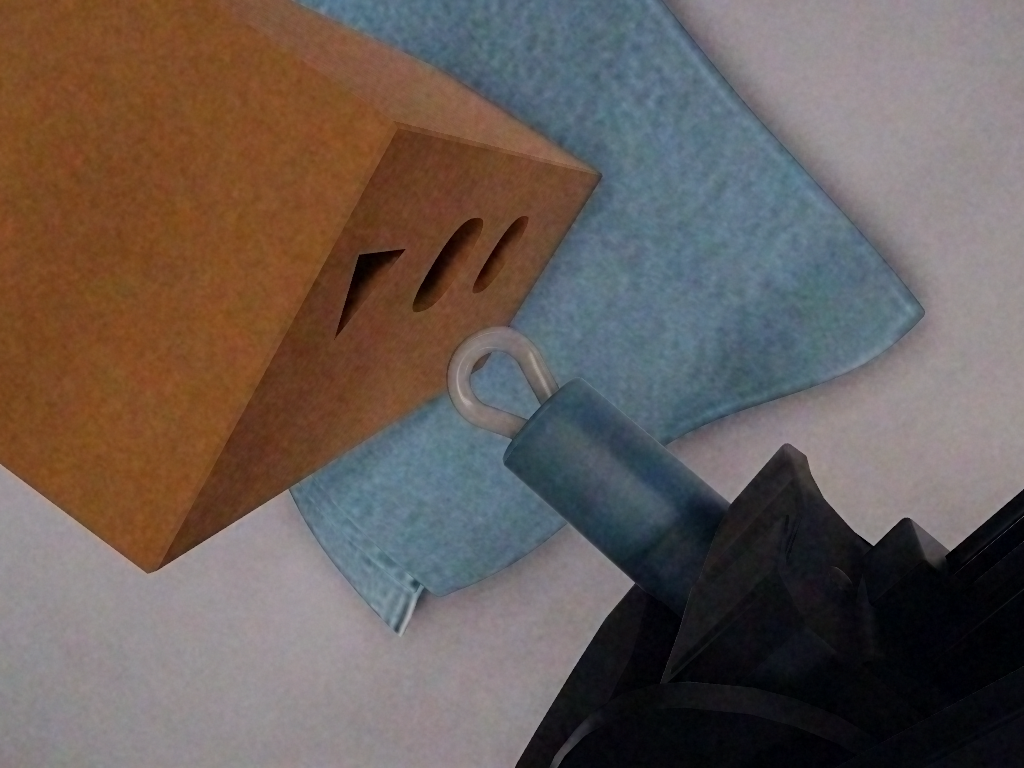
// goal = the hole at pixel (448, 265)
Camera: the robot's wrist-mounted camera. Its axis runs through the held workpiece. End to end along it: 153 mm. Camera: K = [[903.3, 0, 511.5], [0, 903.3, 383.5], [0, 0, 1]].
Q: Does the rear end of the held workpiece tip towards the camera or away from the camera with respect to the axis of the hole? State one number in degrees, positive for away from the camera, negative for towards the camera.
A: 0.0
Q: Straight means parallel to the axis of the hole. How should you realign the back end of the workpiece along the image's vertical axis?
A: Tilt it up
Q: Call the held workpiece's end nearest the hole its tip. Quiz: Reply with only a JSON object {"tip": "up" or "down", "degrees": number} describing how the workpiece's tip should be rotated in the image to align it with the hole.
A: {"tip": "down", "degrees": 6.3}
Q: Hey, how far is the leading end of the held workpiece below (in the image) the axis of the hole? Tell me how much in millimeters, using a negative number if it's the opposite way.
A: +8.0
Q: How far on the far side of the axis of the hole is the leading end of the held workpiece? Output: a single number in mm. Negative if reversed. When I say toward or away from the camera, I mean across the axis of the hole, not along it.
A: -18.8
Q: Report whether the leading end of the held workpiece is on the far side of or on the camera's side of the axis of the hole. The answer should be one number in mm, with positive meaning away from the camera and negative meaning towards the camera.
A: -18.8
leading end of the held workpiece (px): (457, 345)
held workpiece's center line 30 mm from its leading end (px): (649, 511)
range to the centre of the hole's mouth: 12.9 cm
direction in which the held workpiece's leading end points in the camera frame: [-0.75, -0.65, 0.09]
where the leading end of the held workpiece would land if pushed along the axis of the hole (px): (385, 296)
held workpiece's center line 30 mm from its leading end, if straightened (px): (666, 489)
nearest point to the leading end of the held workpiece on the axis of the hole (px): (510, 307)
